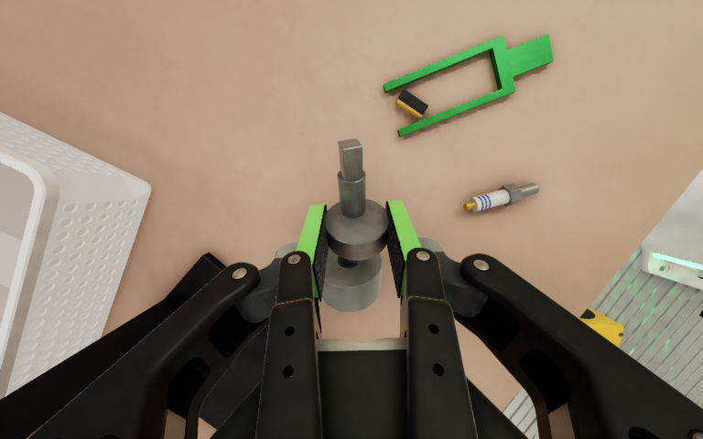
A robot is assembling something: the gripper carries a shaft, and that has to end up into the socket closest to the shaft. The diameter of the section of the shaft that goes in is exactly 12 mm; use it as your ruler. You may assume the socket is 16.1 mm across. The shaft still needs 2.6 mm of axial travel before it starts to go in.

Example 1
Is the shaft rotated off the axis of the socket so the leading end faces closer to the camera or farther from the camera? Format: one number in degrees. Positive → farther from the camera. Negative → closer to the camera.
+10
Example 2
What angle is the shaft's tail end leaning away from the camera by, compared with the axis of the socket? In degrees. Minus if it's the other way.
-10
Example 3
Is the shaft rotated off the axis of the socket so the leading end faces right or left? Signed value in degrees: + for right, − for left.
+1
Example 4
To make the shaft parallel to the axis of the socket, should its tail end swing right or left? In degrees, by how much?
right, 1 deg
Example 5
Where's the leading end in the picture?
(355, 256)
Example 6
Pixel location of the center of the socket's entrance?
(348, 259)
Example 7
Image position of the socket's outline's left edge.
(337, 259)
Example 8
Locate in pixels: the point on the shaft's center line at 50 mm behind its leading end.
(352, 202)
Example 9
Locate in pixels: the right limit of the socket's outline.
(359, 259)
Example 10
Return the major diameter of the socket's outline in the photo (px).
22 px
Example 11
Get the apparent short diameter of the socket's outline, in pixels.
16 px
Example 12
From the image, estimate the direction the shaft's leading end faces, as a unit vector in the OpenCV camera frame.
[0.04, 0.72, 0.70]
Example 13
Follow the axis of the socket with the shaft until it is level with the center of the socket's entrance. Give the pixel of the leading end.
(355, 259)
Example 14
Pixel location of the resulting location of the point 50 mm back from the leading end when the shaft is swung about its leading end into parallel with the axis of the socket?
(353, 194)
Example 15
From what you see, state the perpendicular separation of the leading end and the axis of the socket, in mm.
4.8 mm
